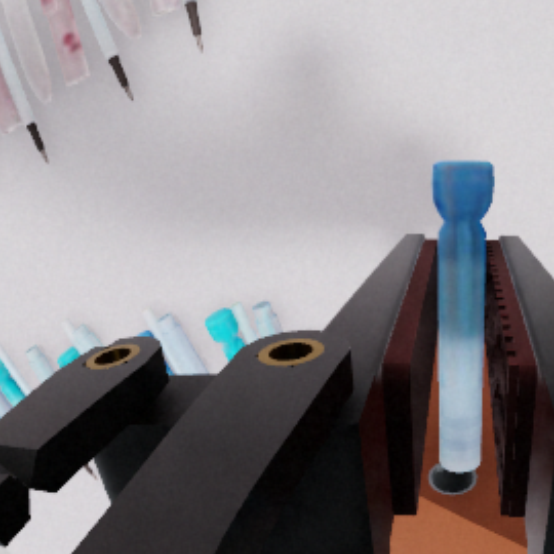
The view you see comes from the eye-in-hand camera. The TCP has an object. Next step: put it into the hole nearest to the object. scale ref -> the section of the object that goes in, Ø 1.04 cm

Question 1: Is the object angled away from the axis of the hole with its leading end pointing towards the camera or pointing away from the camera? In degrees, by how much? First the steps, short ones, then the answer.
If it were straight, the object would be seen about 46° from end-on
It's seen about 58° from end-on
Its back end leans 58 - 46 = 12° away from the camera, so its leading end points towards the camera
Answer: 12° towards
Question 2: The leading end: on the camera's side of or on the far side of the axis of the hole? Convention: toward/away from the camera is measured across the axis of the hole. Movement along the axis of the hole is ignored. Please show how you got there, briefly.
Leading end at (460, 461), hole at (452, 477)
Gap along the axis ≈ 9.5 mm
Pushed straight in, it lands at (459, 486)
Its miss has a component of 9.4 px towards the camera
Scale that way ≈ 2.59 px/mm
Offset = 9.4 / 2.59 = 3.6 mm
Answer: Camera's side
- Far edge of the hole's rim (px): (452, 462)
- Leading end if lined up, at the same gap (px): (452, 452)
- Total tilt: 12°
